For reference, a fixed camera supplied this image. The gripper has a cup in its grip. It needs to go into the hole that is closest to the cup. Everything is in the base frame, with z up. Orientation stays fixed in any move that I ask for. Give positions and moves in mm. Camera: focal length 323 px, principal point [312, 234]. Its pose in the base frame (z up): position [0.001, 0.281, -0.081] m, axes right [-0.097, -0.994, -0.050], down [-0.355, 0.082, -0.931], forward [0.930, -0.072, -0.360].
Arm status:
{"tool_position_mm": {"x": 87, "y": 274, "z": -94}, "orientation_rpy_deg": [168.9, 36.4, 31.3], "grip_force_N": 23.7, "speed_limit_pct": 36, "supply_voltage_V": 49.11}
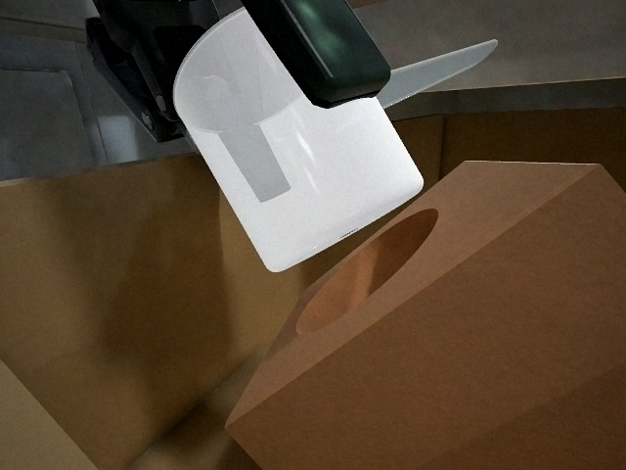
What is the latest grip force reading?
23.7 N

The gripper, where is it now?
{"x": 87, "y": 274, "z": -94}

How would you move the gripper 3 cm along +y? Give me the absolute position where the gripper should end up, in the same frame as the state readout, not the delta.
{"x": 87, "y": 304, "z": -94}
